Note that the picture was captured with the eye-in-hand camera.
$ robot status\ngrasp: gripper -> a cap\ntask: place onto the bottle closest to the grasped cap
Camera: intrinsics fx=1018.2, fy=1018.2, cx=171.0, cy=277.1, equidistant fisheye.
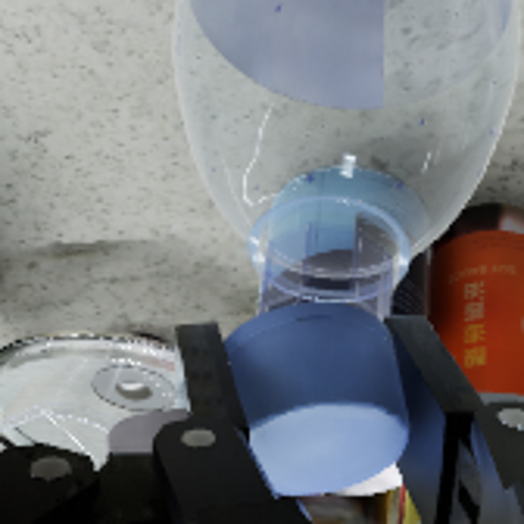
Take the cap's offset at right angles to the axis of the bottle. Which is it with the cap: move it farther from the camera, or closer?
Move it farther from the camera, 5.4 mm.
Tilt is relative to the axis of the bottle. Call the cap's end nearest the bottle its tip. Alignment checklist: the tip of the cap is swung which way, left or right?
left
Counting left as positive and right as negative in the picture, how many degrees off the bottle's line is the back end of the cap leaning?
-13°
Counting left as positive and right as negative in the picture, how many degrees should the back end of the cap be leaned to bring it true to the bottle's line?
13°
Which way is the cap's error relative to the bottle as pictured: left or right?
Left
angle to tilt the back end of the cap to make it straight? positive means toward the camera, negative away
-3°
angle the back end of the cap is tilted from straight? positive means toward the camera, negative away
+3°
